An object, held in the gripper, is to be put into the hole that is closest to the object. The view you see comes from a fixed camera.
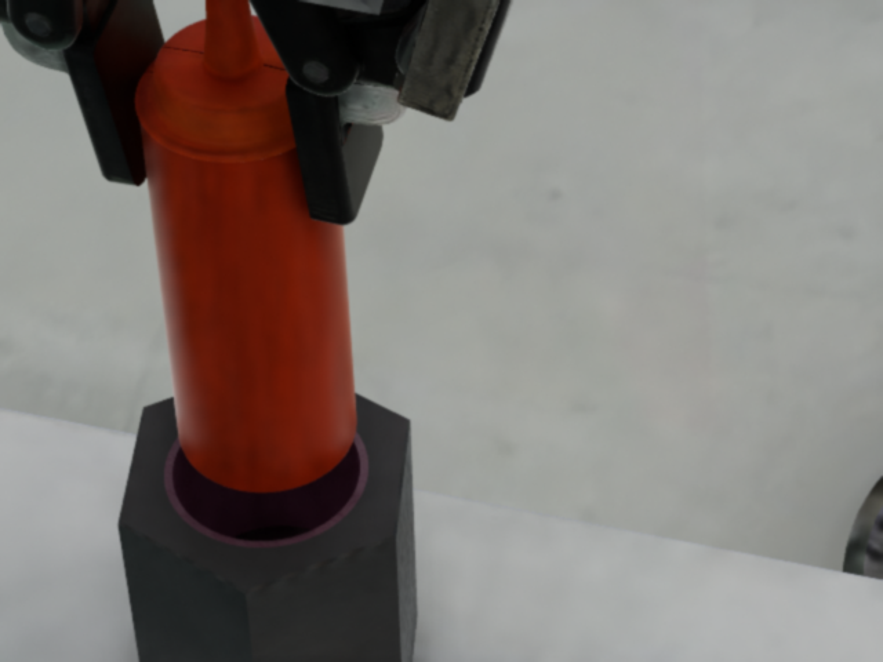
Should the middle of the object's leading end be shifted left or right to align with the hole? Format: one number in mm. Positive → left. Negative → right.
1

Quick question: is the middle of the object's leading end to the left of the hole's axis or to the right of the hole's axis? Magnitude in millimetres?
1 mm right

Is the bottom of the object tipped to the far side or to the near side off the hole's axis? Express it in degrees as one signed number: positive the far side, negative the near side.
0

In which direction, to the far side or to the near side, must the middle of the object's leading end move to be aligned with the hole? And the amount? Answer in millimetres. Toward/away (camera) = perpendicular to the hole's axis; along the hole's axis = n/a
4 mm to the near side

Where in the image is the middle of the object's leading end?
(267, 428)

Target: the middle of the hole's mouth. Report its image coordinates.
(266, 469)

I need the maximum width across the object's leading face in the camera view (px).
179

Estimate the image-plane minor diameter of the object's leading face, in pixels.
129

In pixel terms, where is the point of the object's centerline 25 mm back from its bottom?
(259, 337)

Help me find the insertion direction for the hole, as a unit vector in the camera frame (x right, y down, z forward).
[0.02, 0.71, 0.71]

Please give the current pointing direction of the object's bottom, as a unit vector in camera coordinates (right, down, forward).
[0.02, 0.71, 0.71]

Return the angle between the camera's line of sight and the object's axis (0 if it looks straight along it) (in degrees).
43

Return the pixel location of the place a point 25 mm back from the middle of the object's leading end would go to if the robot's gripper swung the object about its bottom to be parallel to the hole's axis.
(259, 338)

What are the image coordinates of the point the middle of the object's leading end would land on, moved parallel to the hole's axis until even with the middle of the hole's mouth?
(270, 453)

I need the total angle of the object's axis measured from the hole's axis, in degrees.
0
